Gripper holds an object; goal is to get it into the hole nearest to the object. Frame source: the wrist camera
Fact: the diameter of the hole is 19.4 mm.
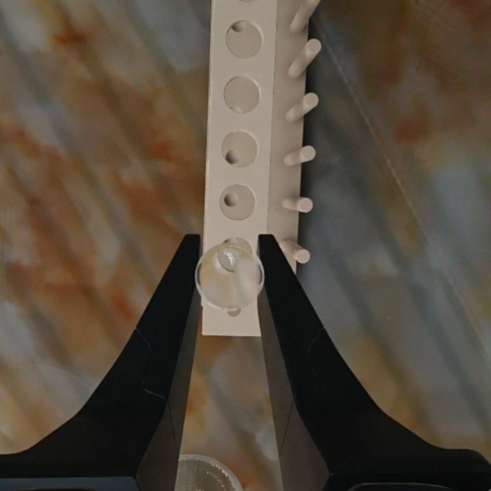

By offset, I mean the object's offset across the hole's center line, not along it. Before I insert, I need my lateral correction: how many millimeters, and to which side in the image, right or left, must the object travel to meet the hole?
6 mm, right

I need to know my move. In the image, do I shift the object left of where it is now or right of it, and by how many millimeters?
Right of it, 6 mm

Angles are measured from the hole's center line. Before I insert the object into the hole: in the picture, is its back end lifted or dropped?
Lifted

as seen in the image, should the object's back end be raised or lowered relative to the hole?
it should be lowered.

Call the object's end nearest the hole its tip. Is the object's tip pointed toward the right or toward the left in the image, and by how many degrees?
Toward the right, 2°

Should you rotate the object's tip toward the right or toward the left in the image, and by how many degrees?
Toward the left, 2°

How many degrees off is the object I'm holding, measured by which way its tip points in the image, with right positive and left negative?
2°

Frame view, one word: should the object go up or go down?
up

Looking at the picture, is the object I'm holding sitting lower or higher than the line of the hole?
lower
